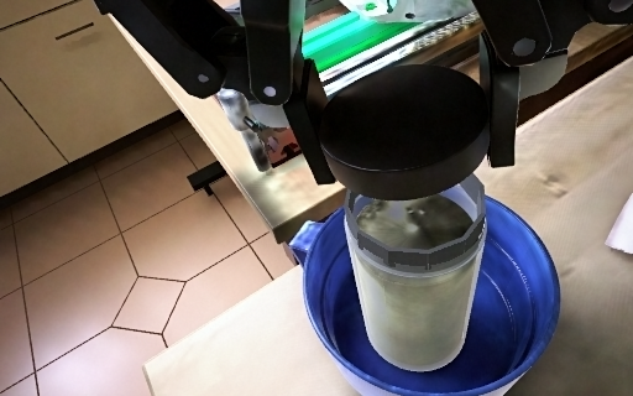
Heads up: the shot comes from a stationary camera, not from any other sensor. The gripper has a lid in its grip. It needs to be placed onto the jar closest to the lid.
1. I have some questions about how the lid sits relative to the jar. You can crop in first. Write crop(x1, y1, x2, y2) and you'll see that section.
crop(270, 50, 570, 350)
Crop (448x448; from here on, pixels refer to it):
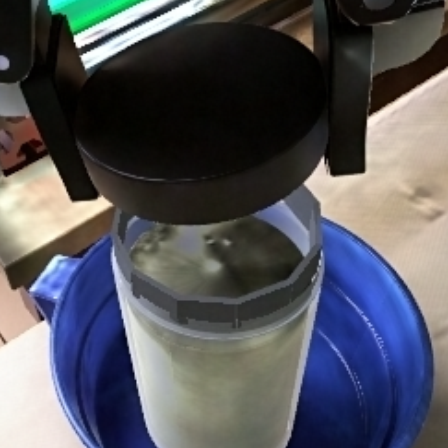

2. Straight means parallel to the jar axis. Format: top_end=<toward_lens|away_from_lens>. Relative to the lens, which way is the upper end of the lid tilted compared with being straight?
top_end=toward_lens

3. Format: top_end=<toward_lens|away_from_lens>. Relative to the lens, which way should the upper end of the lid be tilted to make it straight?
top_end=away_from_lens

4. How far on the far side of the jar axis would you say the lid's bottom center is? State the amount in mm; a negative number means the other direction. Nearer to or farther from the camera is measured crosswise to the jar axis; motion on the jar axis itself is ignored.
11.9

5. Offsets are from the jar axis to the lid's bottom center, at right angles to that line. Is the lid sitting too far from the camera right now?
Yes

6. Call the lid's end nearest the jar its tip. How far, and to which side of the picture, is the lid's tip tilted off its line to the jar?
7° to the right

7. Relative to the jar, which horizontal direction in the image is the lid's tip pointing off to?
Right

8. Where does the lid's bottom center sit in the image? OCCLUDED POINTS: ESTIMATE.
[200, 138]

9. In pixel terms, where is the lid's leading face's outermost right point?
[328, 122]

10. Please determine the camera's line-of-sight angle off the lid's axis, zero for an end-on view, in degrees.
48

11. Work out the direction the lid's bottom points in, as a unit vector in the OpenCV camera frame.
[0.29, 0.63, 0.72]

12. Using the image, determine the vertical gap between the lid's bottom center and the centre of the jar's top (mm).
13.3

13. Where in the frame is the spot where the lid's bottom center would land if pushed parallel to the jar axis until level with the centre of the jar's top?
[201, 180]

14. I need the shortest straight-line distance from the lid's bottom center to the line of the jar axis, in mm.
12.3
